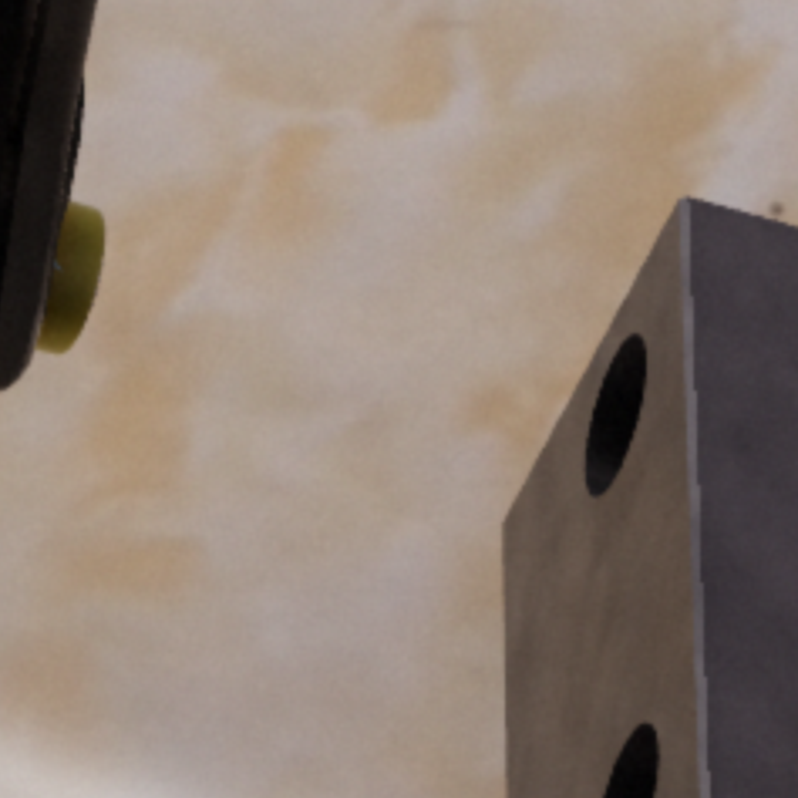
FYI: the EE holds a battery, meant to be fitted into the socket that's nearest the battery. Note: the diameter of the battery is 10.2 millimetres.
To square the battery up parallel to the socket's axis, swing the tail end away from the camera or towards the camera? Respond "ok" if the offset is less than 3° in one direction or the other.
ok
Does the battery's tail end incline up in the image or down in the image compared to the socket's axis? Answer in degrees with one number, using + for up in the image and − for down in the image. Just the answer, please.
-0.1
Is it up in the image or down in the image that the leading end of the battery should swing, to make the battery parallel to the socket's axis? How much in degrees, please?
down, 0.1°
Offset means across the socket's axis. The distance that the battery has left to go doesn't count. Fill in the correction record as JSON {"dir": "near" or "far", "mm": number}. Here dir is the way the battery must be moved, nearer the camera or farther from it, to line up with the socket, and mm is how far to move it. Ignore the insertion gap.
{"dir": "far", "mm": 7.9}
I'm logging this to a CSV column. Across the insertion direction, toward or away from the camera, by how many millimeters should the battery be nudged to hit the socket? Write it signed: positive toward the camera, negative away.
-7.9
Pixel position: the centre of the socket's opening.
(615, 415)
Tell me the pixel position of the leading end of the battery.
(87, 284)
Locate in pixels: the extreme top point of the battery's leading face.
(107, 210)
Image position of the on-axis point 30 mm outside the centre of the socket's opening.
(198, 302)
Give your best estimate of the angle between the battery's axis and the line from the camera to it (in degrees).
77.7°
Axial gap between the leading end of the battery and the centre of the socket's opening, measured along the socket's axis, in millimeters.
39.5 mm
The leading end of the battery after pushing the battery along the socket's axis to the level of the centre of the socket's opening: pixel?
(643, 434)
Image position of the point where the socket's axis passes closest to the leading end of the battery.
(64, 266)
